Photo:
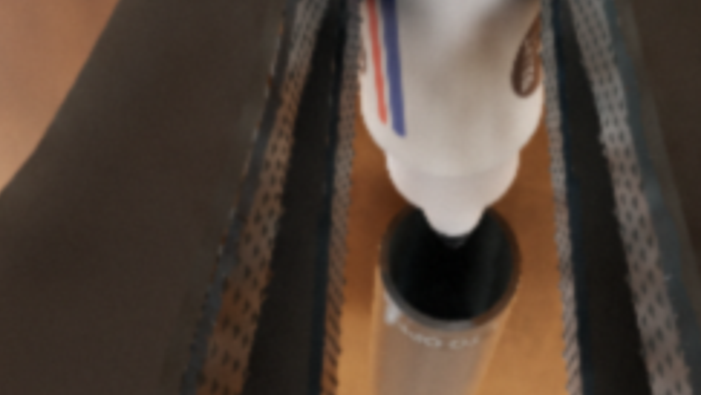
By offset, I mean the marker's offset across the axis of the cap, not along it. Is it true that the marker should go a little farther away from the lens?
No
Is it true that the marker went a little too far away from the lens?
Yes
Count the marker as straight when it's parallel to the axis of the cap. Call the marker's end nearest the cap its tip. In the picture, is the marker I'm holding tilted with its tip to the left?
No
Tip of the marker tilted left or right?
Right
